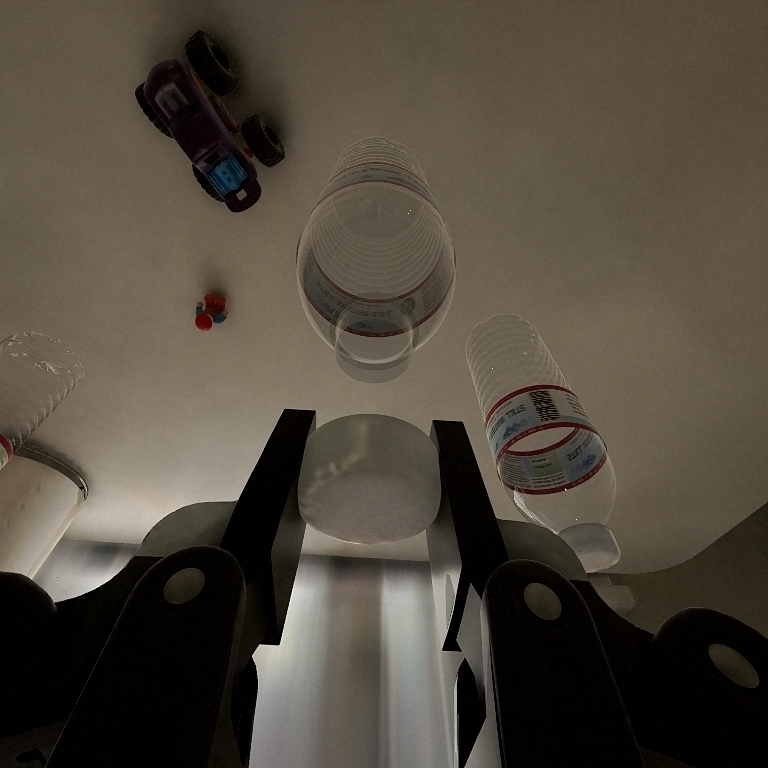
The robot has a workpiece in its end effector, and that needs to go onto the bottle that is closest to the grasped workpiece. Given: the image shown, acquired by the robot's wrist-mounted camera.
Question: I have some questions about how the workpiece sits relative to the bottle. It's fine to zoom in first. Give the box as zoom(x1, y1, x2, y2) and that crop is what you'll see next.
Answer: zoom(220, 210, 560, 550)
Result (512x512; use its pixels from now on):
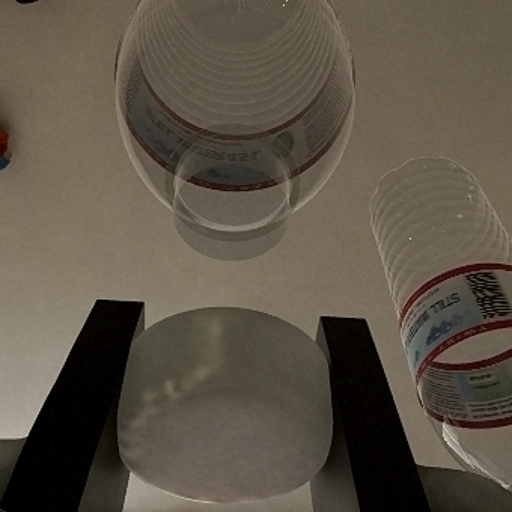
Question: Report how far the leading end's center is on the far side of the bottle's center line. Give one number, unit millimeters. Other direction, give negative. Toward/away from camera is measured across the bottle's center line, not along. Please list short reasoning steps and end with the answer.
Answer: Leading end at (226, 378), bottle at (231, 215)
Gap along the axis ≈ 38.5 mm
Pushed straight on, it lands at (233, 218)
Its miss has a component of 2.2 px further from the camera
Scale that way ≈ 4.31 px/mm
Offset = 2.2 / 4.31 = 0.5 mm
Answer: 0.5
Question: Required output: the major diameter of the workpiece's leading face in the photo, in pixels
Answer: 206 px
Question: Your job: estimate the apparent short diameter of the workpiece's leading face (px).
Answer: 132 px
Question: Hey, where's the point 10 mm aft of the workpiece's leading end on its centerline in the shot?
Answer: (222, 441)
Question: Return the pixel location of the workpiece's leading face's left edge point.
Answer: (123, 373)
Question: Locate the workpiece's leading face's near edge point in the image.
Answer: (229, 303)
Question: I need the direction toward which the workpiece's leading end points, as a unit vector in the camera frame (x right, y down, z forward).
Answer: [0.02, -0.63, 0.77]
